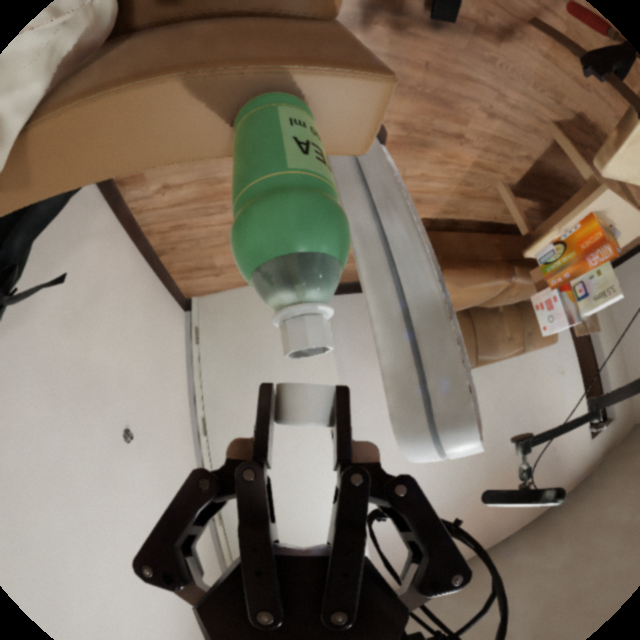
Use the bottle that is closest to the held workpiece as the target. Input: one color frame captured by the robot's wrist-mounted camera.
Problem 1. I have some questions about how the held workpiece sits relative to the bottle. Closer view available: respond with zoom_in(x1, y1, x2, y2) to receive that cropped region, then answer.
zoom_in(240, 330, 360, 450)
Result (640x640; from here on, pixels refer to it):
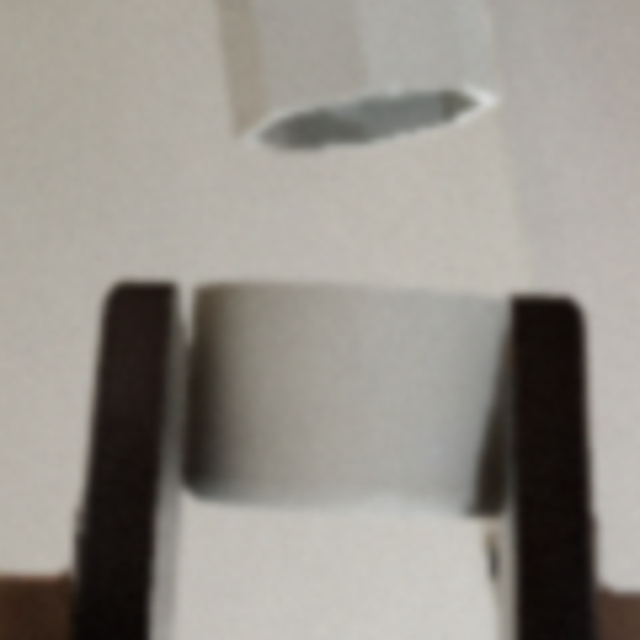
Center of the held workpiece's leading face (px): [357, 302]
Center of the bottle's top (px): [369, 122]
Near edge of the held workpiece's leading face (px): [352, 283]
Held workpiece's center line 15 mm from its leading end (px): [349, 465]
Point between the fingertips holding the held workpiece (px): [353, 336]
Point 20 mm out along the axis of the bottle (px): [403, 336]
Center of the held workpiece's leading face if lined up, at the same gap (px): [396, 294]
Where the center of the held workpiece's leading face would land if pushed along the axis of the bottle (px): [331, 131]

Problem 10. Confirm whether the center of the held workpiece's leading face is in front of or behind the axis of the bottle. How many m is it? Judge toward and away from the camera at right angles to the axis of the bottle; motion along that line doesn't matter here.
Unclear from this view: probably between 0.0030 m in front and 0.0080 m behind. I'd look again from closer, or from another side.

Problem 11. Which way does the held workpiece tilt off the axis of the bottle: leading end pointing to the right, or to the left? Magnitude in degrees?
Right, 12°

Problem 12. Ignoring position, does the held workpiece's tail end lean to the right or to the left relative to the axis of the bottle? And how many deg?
Left, 12°

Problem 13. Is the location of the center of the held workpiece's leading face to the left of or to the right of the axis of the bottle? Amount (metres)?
Left, 0.0036 m

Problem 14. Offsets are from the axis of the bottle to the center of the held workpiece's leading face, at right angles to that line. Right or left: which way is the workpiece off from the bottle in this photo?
It's off to the left.
